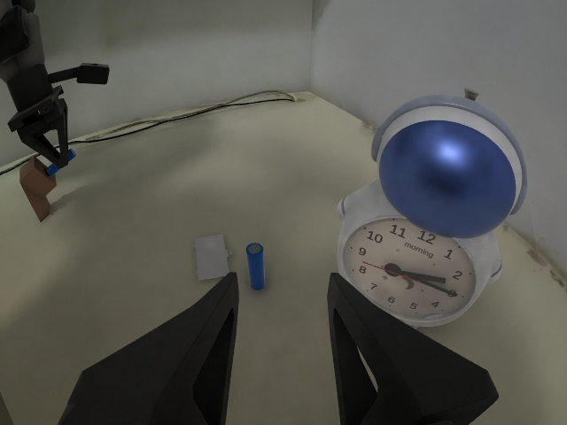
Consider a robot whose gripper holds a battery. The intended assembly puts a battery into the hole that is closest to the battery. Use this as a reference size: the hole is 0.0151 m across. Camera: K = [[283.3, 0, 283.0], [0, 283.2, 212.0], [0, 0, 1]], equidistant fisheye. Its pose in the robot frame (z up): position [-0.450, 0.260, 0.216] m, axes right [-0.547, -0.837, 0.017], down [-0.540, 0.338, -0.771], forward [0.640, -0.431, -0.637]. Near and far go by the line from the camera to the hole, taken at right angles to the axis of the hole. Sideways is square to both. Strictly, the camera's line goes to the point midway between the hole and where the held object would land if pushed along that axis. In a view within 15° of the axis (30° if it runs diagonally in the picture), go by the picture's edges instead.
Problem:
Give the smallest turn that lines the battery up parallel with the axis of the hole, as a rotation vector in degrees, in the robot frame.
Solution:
[-2, 0, 0]
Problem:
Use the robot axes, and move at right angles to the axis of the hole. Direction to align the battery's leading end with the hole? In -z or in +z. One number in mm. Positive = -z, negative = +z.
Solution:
-1.7
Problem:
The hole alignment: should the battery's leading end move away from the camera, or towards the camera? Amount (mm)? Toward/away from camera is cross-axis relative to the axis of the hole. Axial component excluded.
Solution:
Hard to tell from this view: somewhere between 2.0 mm towards and 14.0 mm away. I'd look again from closer, or from another side.
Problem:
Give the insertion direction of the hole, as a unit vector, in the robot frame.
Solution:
[0.00, 0.94, -0.33]
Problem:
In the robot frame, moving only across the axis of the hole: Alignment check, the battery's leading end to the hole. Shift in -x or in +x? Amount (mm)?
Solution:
Unclear from this view: somewhere between 7.0 mm -x and 7.0 mm +x. I'd look again from closer, or from another side.
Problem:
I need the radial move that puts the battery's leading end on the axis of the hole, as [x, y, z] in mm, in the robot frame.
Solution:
[3.8, 0.6, 1.7]
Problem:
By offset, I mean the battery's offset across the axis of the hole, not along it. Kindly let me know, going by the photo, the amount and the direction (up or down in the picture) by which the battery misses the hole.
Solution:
Down, 2.6 mm
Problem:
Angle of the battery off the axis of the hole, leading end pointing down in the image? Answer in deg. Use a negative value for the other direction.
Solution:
-2
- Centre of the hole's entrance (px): [47, 172]
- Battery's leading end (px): [49, 172]
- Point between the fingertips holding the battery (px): [64, 164]
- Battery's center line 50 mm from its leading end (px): [73, 151]
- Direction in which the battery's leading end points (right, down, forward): [-0.80, 0.55, -0.22]
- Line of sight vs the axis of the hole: 67°
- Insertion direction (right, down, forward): [-0.79, 0.58, -0.19]
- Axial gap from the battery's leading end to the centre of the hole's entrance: 3.6 mm
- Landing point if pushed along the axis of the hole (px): [47, 174]
